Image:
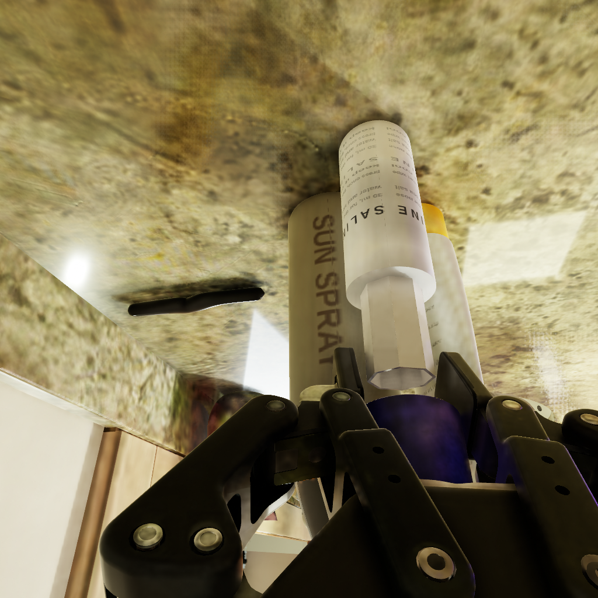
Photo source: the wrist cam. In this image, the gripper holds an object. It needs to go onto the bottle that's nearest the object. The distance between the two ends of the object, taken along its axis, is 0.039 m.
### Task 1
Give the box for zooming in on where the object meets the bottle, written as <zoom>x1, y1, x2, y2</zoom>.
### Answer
<zoom>350, 320, 500, 470</zoom>
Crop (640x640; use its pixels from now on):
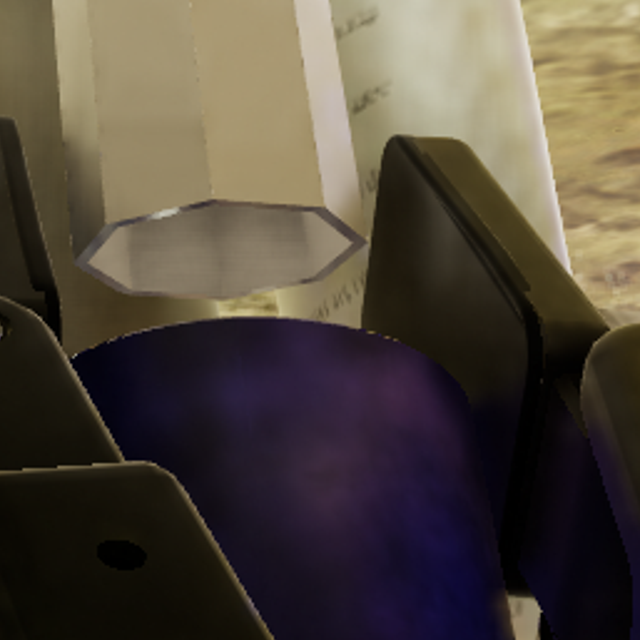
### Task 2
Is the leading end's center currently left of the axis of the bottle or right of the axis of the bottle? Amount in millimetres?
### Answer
left, 0.2 mm
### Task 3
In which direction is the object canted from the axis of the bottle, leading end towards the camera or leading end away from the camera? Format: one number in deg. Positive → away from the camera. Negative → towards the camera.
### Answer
12
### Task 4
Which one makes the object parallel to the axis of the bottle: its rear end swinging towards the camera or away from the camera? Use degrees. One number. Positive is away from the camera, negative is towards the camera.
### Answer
12
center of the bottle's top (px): [217, 253]
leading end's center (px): [236, 429]
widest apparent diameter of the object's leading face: 459 px
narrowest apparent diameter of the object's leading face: 212 px
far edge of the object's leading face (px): [247, 527]
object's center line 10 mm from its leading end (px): [250, 552]
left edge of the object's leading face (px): [12, 441]
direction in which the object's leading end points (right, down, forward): [0.06, -0.73, 0.68]
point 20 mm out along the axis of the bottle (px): [247, 500]
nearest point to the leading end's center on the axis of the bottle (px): [238, 427]
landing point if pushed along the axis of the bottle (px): [215, 255]
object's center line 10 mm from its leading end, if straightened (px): [251, 561]
